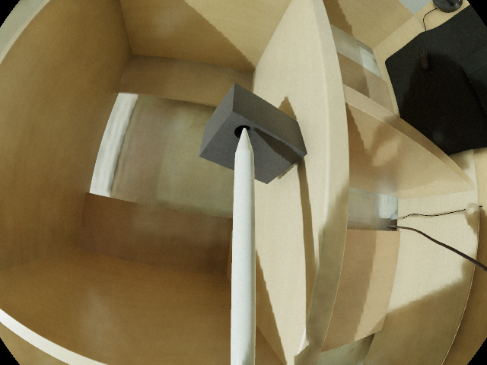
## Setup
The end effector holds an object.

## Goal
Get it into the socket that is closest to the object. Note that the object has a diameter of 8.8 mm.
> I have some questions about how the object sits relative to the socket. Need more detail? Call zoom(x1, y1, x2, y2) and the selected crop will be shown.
zoom(190, 80, 290, 180)
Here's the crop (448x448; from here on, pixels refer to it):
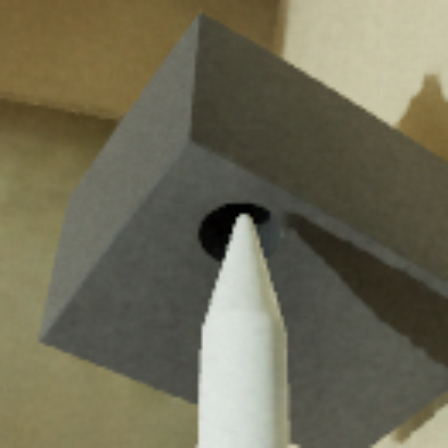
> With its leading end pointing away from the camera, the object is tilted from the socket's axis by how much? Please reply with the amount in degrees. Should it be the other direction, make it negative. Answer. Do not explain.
-8
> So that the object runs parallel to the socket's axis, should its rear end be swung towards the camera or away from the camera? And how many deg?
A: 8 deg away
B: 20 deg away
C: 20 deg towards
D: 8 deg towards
D
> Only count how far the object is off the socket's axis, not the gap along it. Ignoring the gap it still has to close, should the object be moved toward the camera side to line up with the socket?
No
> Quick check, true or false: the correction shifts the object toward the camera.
False
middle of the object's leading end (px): (244, 217)
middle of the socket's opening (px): (240, 234)
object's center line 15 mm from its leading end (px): (244, 320)
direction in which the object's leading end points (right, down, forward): [0.01, -0.89, 0.46]
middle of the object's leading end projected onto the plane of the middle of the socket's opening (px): (244, 189)
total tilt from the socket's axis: 8 deg
